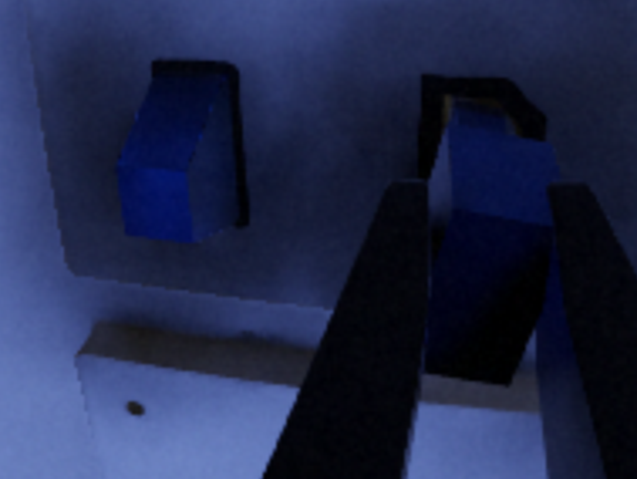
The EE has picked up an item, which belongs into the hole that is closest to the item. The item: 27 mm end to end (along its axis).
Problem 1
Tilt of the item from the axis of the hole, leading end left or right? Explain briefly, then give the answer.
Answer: Leading end at [468, 164]
20 mm back along its center line: [479, 263]
If it were straight, that would be at [453, 251]
The difference has a component of 27.6 px right
At about 9.55 px/mm, that's 27.6 / 9.55 = 2.9 mm
Its rear end leans asin(2.9 / 20) = 8° that way, so its leading end points left
Answer: Left

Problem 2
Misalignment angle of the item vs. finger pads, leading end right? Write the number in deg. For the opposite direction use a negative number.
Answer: 0

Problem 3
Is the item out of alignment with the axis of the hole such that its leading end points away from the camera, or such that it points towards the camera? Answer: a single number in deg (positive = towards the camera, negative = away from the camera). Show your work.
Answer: Leading end at [468, 164]
20 mm back along its center line: [479, 263]
If it were straight, that would be at [453, 251]
The difference has a component of 9.3 px away from the camera
At about 8.02 px/mm, that's 9.3 / 8.02 = 1.2 mm
Its rear end leans asin(1.2 / 20) = 3° that way, so its leading end points towards the camera
Answer: 3

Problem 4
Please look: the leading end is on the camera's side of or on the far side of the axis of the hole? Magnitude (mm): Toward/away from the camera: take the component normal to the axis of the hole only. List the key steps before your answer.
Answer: Leading end at [468, 164], hole at [477, 166]
Gap along the axis ≈ 2.7 mm
Pushed straight in, it lands at [470, 154]
Its miss has a component of 10.9 px towards the camera
Scale that way ≈ 7.07 px/mm
Offset = 10.9 / 7.07 = 1.5 mm
Answer: 1.5 mm to the camera's side
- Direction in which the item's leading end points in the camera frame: [0.05, -0.49, 0.87]
